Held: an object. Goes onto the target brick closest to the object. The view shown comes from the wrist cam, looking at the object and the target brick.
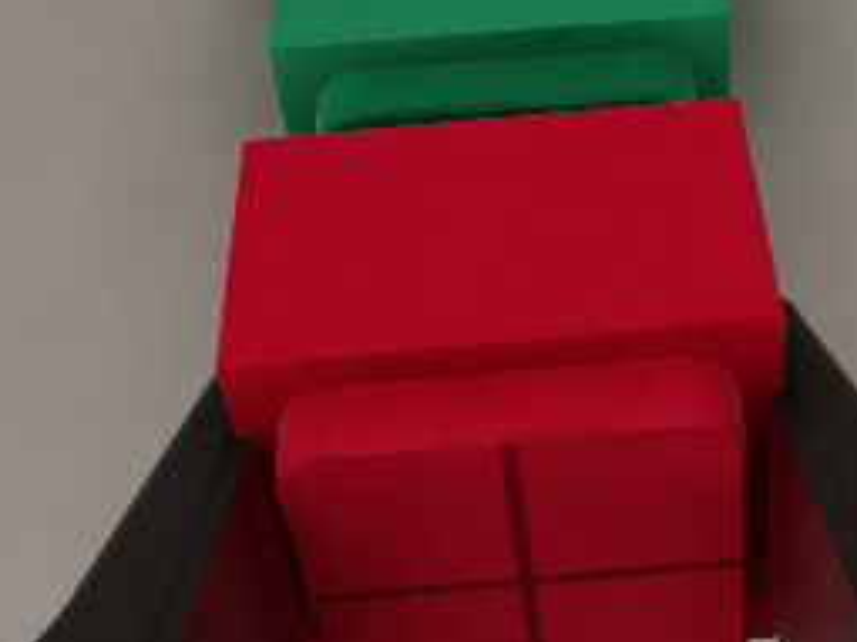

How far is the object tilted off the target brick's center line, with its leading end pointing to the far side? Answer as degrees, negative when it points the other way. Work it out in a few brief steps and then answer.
If it were straight, the object would be seen about 48° from end-on
It's seen about 46° from end-on
Its rear end leans 48 - 46 = 2° to the near side, so its leading end points to the far side
Answer: 2
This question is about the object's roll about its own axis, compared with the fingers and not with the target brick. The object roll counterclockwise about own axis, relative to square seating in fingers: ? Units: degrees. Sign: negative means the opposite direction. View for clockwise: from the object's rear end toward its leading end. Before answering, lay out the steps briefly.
Across its leading end, its midline runs from [284, 310] to [739, 270]
Square in the fingers, that would run from [284, 310] to [739, 270]
So it's rolled about 0°
Answer: 0
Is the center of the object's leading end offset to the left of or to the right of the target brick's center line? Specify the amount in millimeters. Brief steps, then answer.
Leading end at [511, 290], target brick at [518, 240]
Gap along the axis ≈ 5.6 mm
Pushed straight on, it lands at [509, 232]
Its miss has a component of 8.1 px left
Scale that way ≈ 13.84 px/mm
Offset = 8.1 / 13.84 = 0.6 mm
Answer: 0.6 mm left
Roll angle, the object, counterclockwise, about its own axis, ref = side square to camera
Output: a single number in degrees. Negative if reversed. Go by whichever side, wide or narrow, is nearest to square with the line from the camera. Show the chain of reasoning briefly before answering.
Across its leading end, its midline runs from [284, 310] to [739, 270]
Square to the camera, that would run from [283, 302] to [738, 278]
So it's rolled about 3° counterclockwise
Answer: 3
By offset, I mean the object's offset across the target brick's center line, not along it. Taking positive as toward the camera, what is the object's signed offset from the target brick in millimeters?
+0.9 mm
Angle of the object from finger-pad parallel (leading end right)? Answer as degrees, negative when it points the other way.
0
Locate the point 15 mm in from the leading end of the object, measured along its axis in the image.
[520, 461]
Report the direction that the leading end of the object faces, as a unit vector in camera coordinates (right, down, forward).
[-0.06, -0.65, 0.76]
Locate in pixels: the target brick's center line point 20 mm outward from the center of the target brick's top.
[527, 469]
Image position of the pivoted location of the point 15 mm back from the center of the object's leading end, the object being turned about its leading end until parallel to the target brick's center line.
[518, 468]
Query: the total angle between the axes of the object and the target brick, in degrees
3
